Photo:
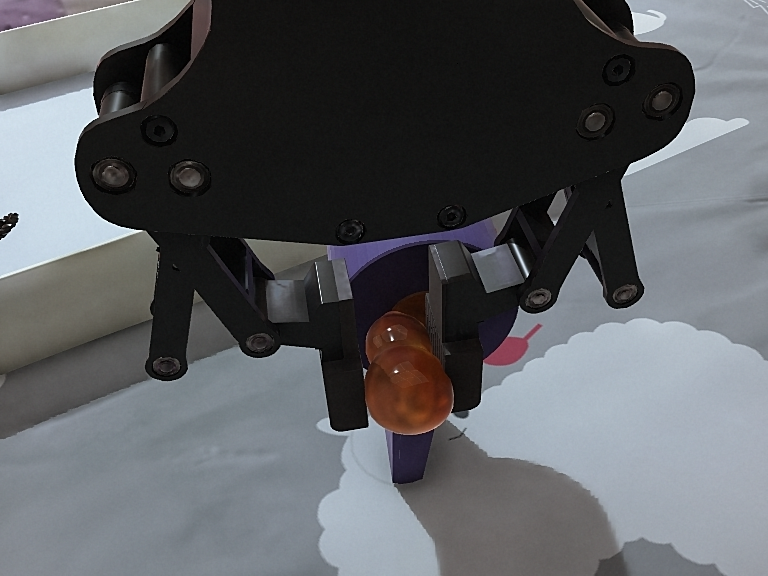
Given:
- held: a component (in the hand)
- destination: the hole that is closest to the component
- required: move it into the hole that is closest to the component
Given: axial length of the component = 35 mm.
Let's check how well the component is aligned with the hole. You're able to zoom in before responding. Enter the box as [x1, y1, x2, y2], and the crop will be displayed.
[250, 230, 510, 490]
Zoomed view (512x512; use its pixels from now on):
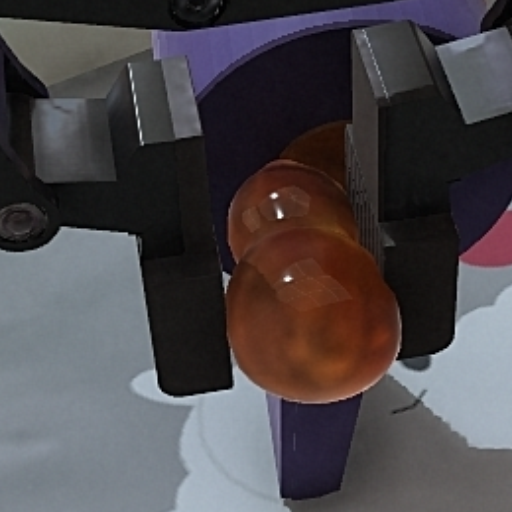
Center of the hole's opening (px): (349, 172)
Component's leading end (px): (281, 170)
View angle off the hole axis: 43°
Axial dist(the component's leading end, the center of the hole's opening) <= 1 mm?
Yes
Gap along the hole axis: 0 mm
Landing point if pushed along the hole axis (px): (281, 170)
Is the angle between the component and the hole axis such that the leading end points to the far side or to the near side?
Far side
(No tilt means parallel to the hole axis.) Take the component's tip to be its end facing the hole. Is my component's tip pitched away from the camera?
Yes.
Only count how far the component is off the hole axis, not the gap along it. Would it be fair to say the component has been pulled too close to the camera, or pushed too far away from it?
pulled
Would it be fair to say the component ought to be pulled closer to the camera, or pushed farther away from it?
pushed
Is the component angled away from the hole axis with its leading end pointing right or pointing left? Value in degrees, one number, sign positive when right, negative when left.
-1
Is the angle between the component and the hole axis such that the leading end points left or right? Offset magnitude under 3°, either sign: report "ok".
ok
